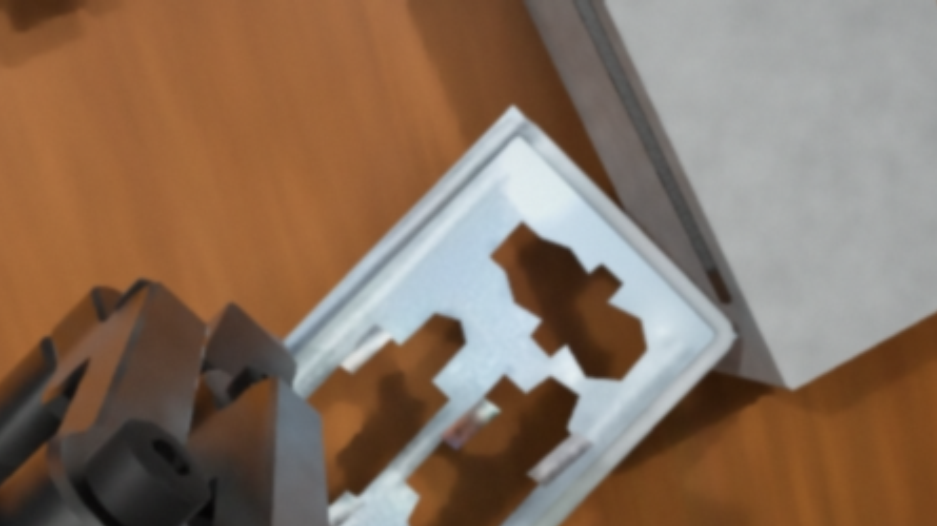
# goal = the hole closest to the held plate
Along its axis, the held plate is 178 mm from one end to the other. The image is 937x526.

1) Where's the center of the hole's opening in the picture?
[639, 118]

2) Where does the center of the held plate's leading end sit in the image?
[633, 219]

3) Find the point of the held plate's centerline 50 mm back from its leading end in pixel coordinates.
[406, 455]

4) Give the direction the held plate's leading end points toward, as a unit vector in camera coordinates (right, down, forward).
[0.69, -0.72, 0.09]

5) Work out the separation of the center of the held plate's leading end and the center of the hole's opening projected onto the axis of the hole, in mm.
9 mm

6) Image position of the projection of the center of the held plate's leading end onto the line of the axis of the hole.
[591, 144]

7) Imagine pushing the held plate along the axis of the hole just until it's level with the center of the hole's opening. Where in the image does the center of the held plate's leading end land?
[682, 193]

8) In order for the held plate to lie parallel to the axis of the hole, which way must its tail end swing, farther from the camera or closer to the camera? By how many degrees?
farther, 3 deg

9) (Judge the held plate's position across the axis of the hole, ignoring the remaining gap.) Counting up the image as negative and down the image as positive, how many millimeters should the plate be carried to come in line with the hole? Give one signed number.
-13 mm

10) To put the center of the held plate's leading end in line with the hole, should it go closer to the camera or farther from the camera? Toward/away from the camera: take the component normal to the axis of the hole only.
farther

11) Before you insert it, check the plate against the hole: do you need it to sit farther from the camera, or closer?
Farther
